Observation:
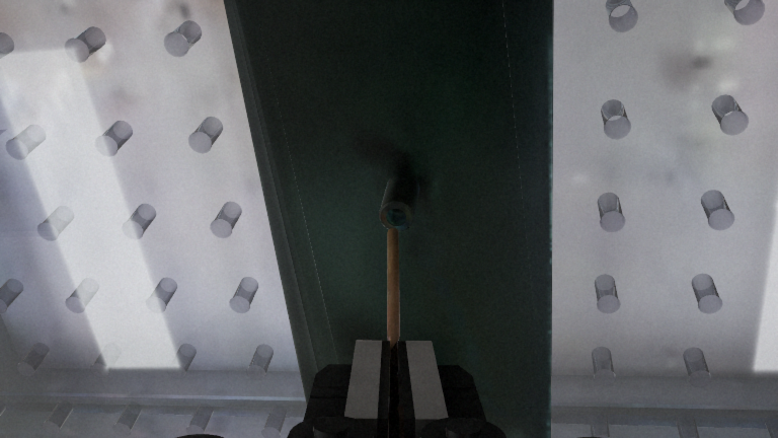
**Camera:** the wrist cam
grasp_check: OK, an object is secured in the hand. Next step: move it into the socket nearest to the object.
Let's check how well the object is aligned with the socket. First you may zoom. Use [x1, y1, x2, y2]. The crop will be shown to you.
[320, 150, 490, 320]
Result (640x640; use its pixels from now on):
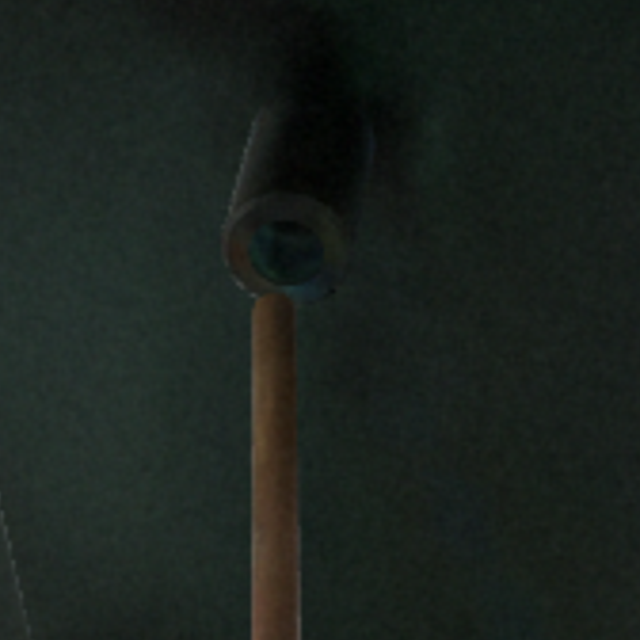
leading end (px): [274, 305]
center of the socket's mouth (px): [286, 253]
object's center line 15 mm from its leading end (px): [275, 508]
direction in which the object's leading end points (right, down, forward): [0.00, -0.73, 0.69]
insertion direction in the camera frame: [0.13, -0.51, 0.85]
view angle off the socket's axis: 32 degrees
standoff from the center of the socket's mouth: 6.1 mm
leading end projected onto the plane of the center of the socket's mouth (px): [287, 251]
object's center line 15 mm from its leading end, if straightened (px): [239, 452]

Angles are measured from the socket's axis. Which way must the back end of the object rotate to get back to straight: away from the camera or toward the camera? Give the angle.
Toward the camera, 14°

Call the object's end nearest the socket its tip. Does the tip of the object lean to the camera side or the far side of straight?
It leans to the camera side, by 14°.

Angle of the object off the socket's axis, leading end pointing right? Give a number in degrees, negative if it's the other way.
-10

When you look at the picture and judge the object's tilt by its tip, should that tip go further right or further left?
The tip should go further right.
